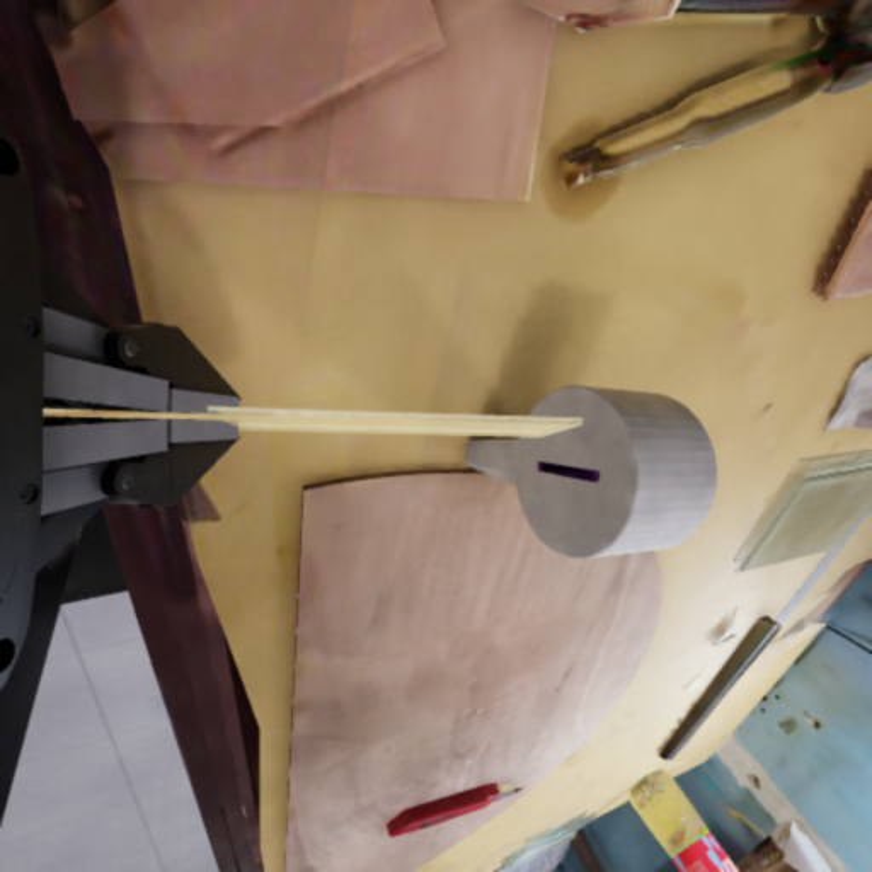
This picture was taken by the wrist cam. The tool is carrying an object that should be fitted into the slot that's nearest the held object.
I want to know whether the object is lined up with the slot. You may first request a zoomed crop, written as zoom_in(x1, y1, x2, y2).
zoom_in(270, 160, 670, 560)
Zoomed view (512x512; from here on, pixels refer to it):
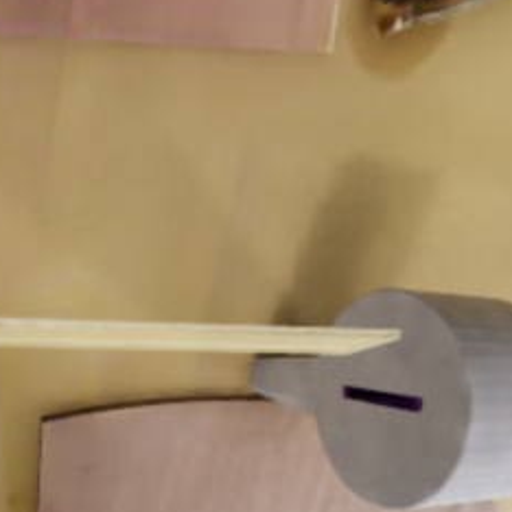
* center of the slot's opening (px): [379, 398]
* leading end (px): [376, 342]
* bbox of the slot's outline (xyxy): [347, 386, 415, 410]
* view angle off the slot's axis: 47 degrees
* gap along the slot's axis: 4 mm
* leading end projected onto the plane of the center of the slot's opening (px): [385, 343]
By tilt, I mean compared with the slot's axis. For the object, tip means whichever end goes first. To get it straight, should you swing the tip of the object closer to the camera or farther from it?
farther
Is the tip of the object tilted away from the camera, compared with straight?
No
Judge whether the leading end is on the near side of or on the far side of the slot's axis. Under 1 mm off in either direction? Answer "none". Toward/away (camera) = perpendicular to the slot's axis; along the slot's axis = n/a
near side
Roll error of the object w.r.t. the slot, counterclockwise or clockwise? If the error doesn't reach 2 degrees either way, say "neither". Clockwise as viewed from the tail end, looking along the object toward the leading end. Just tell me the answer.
counterclockwise
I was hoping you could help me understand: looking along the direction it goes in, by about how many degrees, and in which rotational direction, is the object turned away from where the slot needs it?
13° counterclockwise
